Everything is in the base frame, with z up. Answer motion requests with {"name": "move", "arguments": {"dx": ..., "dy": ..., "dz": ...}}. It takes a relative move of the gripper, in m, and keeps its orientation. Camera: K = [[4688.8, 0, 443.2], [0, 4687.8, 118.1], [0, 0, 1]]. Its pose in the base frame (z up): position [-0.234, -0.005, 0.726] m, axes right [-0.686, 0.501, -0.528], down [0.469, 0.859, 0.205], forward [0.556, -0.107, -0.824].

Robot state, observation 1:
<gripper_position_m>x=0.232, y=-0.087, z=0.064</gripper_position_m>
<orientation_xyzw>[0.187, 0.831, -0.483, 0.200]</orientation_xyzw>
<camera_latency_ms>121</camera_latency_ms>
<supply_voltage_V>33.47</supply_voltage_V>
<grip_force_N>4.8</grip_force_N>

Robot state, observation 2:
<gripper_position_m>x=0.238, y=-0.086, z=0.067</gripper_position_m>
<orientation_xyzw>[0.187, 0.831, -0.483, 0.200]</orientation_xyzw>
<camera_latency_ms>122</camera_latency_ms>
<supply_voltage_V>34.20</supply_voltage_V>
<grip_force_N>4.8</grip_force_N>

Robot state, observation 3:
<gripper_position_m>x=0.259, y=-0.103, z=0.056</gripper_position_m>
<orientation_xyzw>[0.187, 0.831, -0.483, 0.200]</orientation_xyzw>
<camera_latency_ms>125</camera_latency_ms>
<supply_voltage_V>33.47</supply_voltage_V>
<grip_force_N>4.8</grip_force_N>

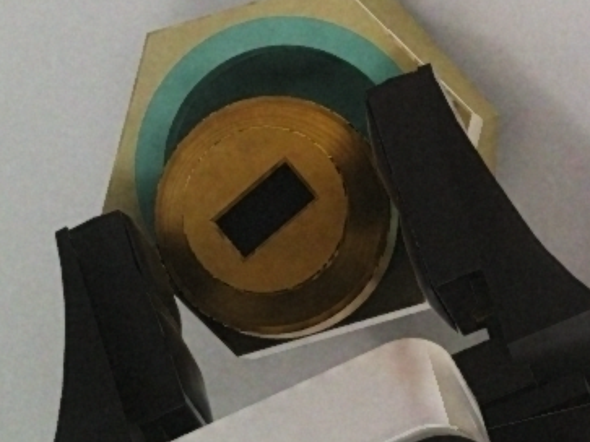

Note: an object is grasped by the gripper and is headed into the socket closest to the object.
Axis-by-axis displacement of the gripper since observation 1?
x=0.027, y=-0.016, z=-0.008

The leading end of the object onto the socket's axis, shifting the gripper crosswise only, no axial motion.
{"name": "move", "arguments": {"dx": -0.005, "dy": -0.008, "dz": -0.003}}
